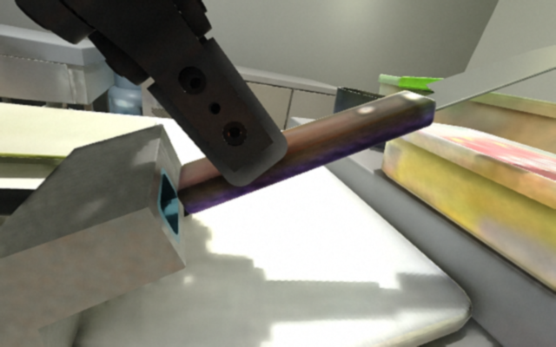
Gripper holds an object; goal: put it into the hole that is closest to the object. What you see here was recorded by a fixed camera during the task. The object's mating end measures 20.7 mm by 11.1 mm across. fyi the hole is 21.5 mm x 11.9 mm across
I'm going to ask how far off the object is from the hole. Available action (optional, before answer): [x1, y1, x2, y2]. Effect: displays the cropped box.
[110, 57, 400, 347]
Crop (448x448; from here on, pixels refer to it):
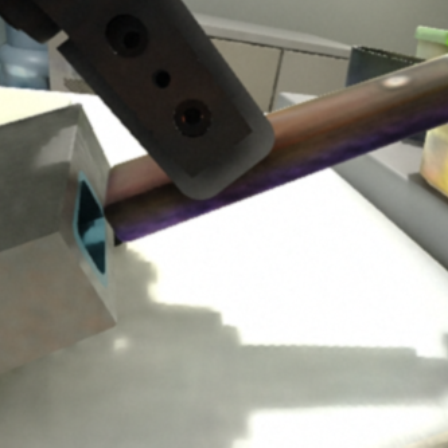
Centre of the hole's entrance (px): (92, 224)
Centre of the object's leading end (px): (112, 204)
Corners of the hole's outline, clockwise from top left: (82, 175), (104, 217), (105, 281), (76, 233)
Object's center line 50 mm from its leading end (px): (309, 135)
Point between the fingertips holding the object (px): (212, 136)
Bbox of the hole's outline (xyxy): [76, 175, 105, 281]
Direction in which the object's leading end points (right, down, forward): [-0.94, 0.34, -0.09]
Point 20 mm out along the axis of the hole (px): (189, 190)
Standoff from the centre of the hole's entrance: 2 mm
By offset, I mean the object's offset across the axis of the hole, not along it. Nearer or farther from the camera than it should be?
farther
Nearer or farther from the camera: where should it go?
nearer
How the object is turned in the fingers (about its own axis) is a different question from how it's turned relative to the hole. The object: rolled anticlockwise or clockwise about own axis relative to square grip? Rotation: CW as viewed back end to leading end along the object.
Anticlockwise
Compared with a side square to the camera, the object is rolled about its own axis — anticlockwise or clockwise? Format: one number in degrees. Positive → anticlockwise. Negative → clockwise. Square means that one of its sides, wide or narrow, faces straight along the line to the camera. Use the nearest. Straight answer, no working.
31
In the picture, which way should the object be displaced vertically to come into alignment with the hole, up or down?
Down
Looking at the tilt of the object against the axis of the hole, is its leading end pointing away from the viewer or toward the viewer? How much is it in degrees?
Away, 6 degrees
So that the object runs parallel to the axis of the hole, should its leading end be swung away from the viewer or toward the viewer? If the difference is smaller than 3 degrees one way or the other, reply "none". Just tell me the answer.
Toward
